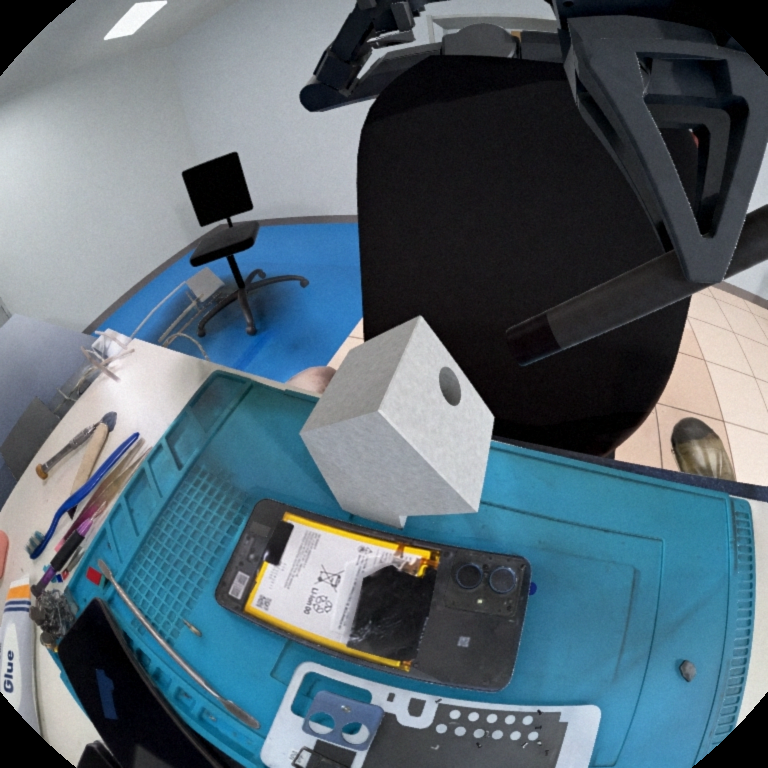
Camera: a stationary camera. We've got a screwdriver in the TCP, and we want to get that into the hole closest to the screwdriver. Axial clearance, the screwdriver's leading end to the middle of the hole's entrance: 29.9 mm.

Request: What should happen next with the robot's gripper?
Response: Tilt the screwdriver's back end 4 deg toward the bottom of the picture and 2 deg away from the viewer, pivoting on its leading end. Move the screwdriver 6.8 mm toward the bottom of the picture and 9.1 mm toward the viewer. Then guide it straight in.
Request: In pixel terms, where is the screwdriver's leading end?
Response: [514, 347]
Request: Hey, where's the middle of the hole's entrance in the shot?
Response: [450, 386]
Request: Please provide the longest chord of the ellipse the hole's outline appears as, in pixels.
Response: 41 px
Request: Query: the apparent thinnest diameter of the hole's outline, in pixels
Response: 20 px
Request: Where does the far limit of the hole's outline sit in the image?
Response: [459, 382]
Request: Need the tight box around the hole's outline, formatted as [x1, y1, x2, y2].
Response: [438, 366, 461, 406]
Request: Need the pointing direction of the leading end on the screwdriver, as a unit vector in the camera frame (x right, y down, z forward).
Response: [-0.68, 0.32, 0.66]
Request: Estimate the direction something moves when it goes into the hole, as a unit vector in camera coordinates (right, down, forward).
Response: [-0.73, 0.26, 0.63]
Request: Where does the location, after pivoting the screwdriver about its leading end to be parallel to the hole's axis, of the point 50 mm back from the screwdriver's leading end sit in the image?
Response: [628, 308]
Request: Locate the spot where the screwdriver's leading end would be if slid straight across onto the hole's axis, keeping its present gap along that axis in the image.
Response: [513, 366]
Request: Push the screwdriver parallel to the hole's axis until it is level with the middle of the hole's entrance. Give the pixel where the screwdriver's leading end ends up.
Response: [454, 368]
